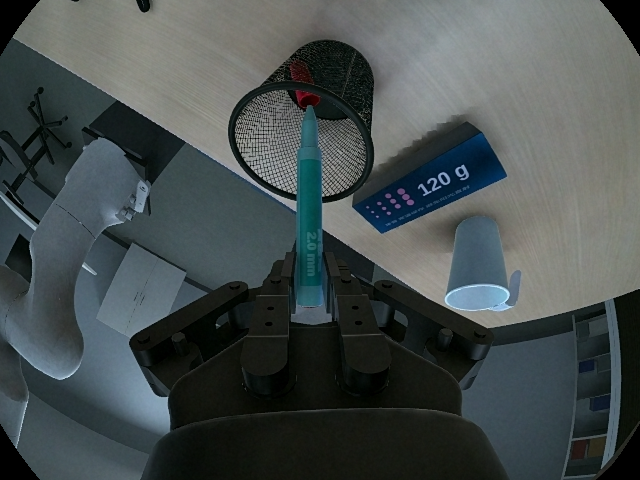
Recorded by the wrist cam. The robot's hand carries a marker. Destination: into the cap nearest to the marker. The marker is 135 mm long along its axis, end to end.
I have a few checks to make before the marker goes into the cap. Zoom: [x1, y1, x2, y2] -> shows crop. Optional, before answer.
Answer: [260, 70, 360, 170]
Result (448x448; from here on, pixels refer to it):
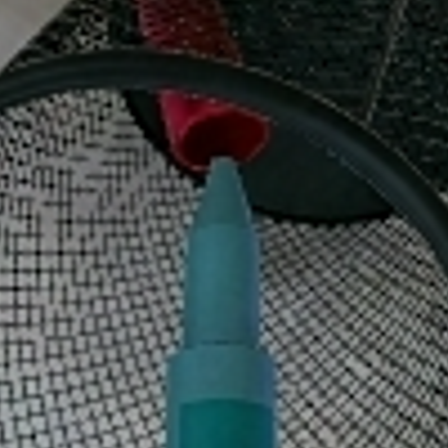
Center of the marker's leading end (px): (223, 160)
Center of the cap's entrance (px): (221, 140)
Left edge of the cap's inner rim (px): (181, 153)
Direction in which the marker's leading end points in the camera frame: [-0.01, -1.00, 0.03]
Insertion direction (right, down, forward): [-0.25, -0.96, 0.14]
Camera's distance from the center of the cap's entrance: 19.9 cm
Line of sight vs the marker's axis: 58°
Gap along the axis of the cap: 1.1 cm
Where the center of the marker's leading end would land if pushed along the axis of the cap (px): (207, 110)

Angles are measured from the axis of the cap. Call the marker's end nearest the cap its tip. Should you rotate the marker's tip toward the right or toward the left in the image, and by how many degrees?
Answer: Toward the left, 15°

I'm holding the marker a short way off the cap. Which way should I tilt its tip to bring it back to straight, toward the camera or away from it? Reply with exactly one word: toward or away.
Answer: away

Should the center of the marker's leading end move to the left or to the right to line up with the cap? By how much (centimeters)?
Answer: 0.1 cm right

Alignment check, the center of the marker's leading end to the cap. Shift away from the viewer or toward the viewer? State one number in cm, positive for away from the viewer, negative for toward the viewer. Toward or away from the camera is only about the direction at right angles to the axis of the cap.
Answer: 0.9
